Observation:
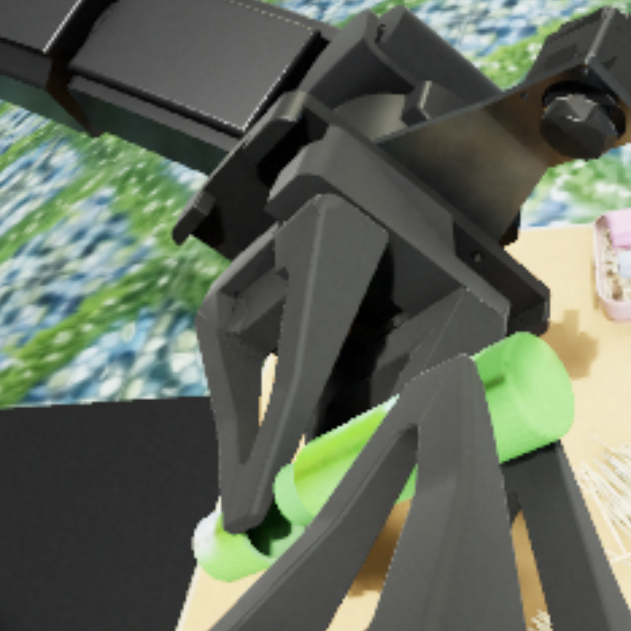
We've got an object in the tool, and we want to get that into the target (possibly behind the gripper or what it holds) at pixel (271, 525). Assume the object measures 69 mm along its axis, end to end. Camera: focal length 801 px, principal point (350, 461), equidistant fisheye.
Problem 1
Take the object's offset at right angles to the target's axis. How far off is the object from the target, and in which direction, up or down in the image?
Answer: 3.5 mm up

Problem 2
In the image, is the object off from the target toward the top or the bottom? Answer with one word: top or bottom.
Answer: top

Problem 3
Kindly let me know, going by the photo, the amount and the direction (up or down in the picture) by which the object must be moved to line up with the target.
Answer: Down, 3.5 mm

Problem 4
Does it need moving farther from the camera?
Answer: Yes.

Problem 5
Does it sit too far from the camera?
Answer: No.
